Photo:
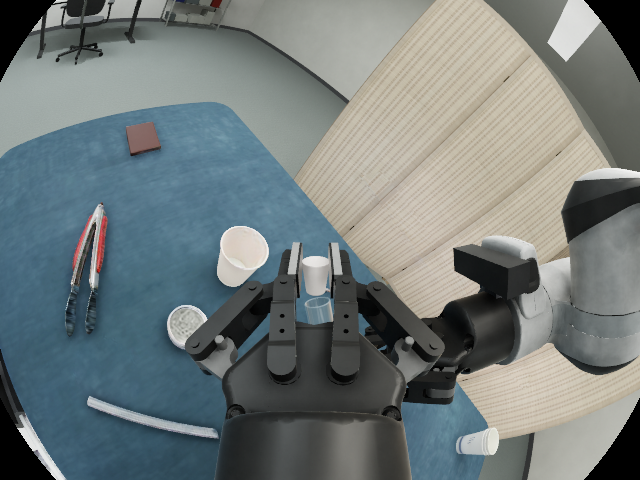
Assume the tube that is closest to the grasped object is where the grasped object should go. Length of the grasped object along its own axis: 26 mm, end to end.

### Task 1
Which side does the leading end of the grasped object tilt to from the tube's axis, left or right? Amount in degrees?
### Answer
left, 9.6°
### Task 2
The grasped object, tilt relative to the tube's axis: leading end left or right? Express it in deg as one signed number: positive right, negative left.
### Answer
-9.6
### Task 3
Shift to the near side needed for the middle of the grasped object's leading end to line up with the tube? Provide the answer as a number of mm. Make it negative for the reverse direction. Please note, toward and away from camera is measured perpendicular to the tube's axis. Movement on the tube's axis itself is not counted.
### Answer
0
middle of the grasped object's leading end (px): (315, 291)
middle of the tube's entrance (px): (317, 301)
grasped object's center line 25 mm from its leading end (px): (315, 262)
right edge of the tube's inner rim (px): (328, 299)
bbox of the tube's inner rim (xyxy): [305, 297, 328, 306]
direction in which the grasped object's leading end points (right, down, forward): [-0.01, 0.95, 0.30]
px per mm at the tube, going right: 1.3
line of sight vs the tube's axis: 68.4°
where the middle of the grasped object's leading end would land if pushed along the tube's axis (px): (317, 301)
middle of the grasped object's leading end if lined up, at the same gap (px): (315, 291)
